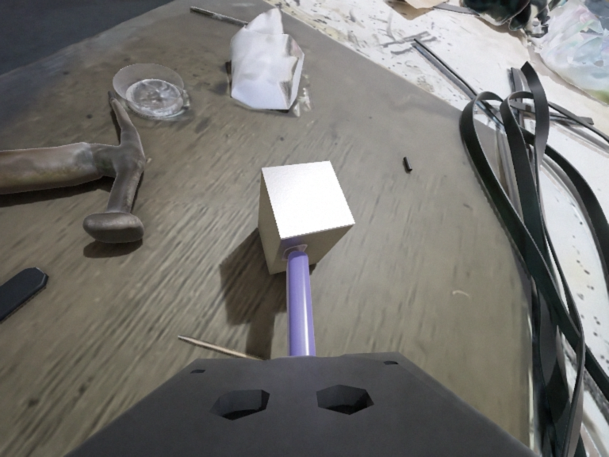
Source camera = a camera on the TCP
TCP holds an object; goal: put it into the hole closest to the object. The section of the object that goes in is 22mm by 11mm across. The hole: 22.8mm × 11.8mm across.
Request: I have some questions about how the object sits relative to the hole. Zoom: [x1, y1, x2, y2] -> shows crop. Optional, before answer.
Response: [210, 190, 410, 390]
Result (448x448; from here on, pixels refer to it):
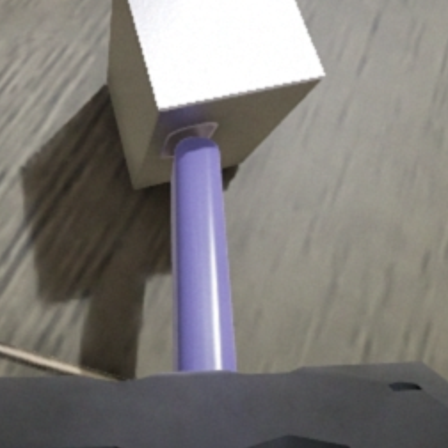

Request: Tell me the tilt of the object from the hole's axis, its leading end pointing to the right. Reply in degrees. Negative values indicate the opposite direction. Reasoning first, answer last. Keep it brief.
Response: Leading end at (193, 154)
30 mm back along its center line: (198, 270)
If it were straight, that would be at (228, 271)
The difference has a component of 27.0 px to the left
At about 4.34 px/mm, that's 27.0 / 4.34 = 6.2 mm
Its tail end leans asin(6.2 / 30) = 12° that way, so its leading end points to the right
Answer: 12

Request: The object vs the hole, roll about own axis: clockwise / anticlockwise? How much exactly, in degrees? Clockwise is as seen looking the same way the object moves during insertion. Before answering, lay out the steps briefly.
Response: Across its leading end, its midline runs from (175, 154) to (211, 154)
Matched to the hole, that would run from (176, 153) to (211, 154)
So it's rolled about 2° anticlockwise
Answer: 2° anticlockwise

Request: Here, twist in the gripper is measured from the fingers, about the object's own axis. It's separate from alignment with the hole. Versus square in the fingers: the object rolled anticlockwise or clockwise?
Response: Clockwise

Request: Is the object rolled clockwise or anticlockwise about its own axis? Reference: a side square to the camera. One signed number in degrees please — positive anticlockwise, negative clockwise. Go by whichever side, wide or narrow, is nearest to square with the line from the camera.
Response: -7

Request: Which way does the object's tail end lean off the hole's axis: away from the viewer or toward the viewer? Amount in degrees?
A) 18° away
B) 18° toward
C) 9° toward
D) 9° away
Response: B

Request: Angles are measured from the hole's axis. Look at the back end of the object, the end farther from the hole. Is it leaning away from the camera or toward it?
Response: Toward it
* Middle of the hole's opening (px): (187, 141)
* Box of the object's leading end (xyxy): [174, 132, 214, 173]
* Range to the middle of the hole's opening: 13.6 cm
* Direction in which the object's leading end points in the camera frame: [-0.06, -0.79, 0.62]
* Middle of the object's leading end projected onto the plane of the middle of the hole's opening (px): (189, 140)
